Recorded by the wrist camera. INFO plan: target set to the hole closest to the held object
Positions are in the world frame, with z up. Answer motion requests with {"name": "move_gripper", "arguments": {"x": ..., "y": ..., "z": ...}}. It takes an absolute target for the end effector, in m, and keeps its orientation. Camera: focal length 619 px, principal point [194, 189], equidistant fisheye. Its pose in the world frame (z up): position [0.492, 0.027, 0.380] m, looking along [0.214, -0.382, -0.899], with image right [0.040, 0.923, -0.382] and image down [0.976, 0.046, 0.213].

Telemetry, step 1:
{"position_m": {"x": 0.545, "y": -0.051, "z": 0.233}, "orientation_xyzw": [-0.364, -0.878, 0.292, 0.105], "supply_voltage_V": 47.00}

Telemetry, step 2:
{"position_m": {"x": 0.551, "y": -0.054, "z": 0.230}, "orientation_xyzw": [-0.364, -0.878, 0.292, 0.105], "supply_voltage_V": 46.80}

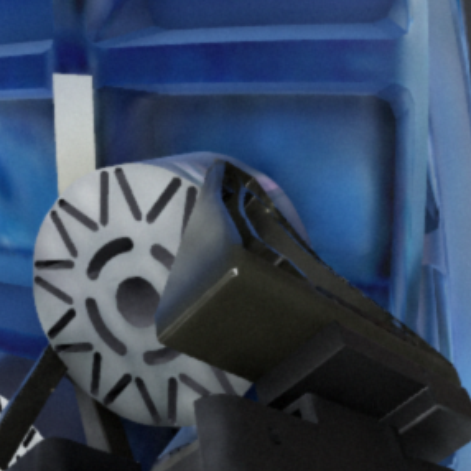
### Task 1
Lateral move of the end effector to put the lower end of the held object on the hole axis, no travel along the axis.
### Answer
{"name": "move_gripper", "arguments": {"x": 0.542, "y": -0.043, "z": 0.230}}
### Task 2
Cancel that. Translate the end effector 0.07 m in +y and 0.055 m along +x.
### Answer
{"name": "move_gripper", "arguments": {"x": 0.606, "y": 0.016, "z": 0.230}}
